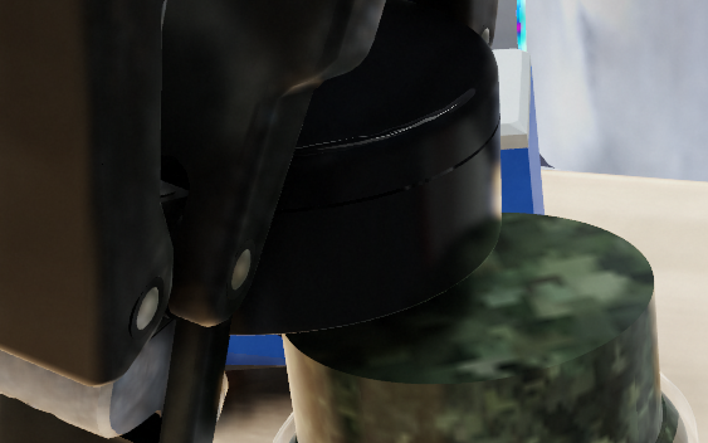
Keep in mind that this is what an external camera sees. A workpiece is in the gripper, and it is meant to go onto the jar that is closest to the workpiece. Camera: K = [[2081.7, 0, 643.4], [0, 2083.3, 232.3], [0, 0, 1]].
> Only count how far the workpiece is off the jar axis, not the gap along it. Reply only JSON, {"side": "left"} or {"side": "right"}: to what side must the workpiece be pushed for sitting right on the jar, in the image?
{"side": "right"}

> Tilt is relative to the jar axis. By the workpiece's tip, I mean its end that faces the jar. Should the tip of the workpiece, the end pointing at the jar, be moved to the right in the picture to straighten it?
Yes

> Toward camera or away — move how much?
6 mm toward the camera.
